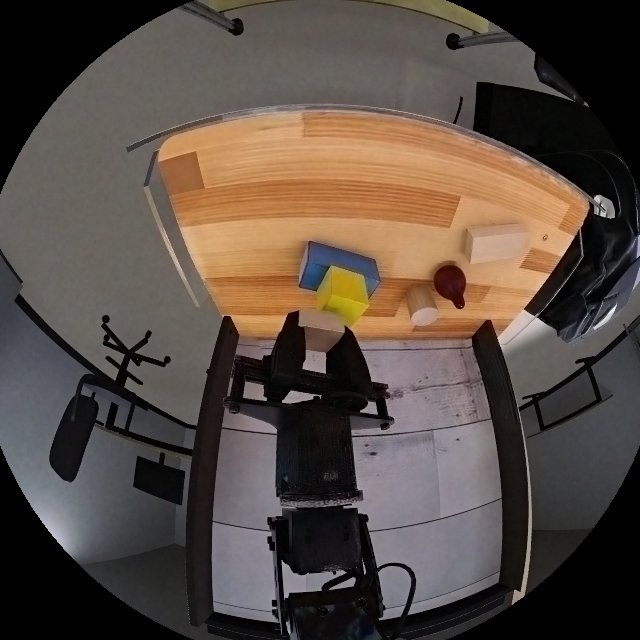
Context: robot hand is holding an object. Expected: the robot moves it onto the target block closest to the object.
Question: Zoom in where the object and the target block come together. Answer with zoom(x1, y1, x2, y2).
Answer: zoom(260, 260, 430, 430)
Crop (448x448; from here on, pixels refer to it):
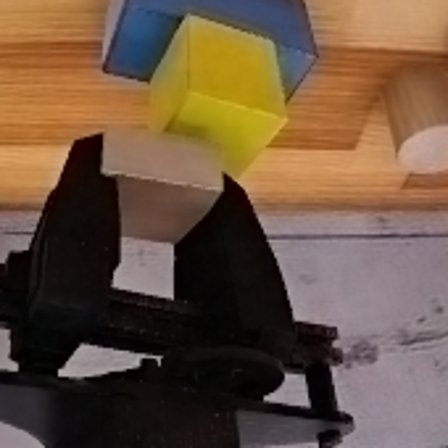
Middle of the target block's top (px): [215, 140]
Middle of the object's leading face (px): [150, 165]
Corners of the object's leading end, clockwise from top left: [106, 121], [221, 141], [188, 201], [87, 185]
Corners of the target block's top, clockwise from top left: [188, 90], [290, 120], [238, 181], [145, 159]
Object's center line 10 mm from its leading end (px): [149, 197]
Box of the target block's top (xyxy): [145, 90, 290, 181]
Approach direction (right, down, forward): [0.01, -0.80, 0.60]
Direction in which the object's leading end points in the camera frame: [0.02, -0.81, 0.58]
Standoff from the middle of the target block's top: 4 mm
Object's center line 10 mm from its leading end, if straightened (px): [149, 196]
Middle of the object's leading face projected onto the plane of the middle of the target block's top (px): [151, 151]

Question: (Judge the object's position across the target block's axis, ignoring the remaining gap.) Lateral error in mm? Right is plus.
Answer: -17 mm

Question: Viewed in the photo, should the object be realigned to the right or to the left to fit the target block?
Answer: Right

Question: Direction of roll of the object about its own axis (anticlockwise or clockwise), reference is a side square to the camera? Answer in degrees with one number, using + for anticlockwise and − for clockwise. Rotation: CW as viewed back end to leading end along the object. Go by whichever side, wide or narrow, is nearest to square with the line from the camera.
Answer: -13

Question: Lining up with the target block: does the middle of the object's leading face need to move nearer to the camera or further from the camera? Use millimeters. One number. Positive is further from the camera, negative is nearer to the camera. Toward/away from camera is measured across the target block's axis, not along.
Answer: -5

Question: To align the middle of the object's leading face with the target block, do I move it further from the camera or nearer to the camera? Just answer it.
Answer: Nearer

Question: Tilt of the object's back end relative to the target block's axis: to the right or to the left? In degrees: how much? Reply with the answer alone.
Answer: Left, 1°

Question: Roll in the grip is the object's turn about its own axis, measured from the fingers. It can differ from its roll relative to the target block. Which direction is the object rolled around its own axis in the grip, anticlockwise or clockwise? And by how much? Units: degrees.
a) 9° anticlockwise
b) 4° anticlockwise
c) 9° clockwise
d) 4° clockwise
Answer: a

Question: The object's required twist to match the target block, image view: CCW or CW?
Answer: CW
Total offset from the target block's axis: 18 mm
